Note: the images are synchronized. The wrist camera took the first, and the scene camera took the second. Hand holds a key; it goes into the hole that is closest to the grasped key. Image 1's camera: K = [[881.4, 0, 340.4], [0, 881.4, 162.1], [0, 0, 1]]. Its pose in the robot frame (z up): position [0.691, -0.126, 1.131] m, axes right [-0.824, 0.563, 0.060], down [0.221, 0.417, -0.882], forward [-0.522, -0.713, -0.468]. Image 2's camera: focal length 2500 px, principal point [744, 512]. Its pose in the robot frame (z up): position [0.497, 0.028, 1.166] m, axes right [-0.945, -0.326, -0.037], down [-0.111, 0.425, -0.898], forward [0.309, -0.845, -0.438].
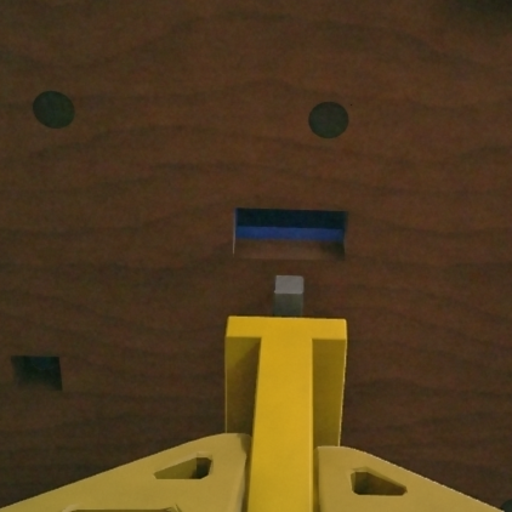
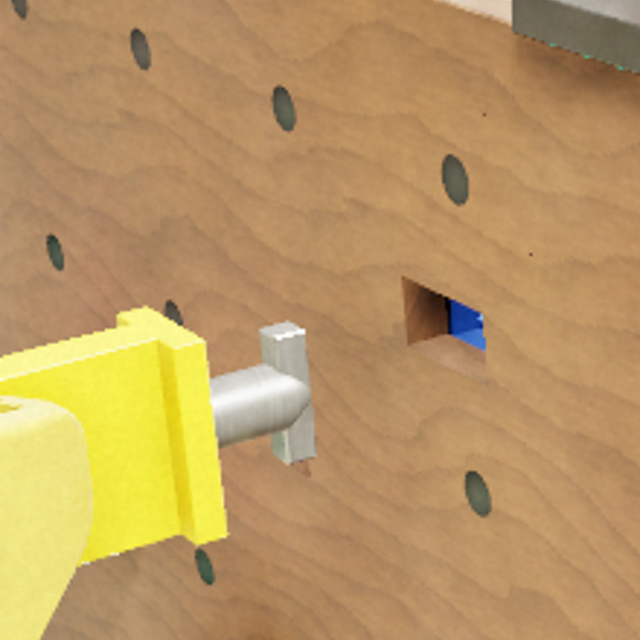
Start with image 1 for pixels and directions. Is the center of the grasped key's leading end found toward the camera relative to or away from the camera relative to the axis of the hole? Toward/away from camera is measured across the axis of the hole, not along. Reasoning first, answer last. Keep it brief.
Image 1: leading end at [287, 322], hole at [290, 234]
Image 2: leading end at [303, 389], hole at [444, 329]
Let g be the gap along the axis, d the offset away from image 1's camera, and s the offset to the right in image 1
s ≈ -0.2 mm
In image 1 it looks 12.2 mm out along the axis: 0.52 g + 0.85 d = 12.2
In image 2 it looks 17.6 mm out along the axis: 0.88 g + 0.19 d - 0.45 s = 17.6
Solving: g = 19.4 mm, d = 2.5 mm
Final answer: Away
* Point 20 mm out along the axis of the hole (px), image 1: [288, 310]
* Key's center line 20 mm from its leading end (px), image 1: [283, 424]
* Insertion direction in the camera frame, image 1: [-0.04, -0.45, 0.89]
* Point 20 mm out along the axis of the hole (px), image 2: [298, 371]
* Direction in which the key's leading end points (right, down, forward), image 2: [0.79, -0.27, 0.55]
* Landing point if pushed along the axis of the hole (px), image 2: [445, 348]
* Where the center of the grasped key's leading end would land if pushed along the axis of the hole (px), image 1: [288, 247]
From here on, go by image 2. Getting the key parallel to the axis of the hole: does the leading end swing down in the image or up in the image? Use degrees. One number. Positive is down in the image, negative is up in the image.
0
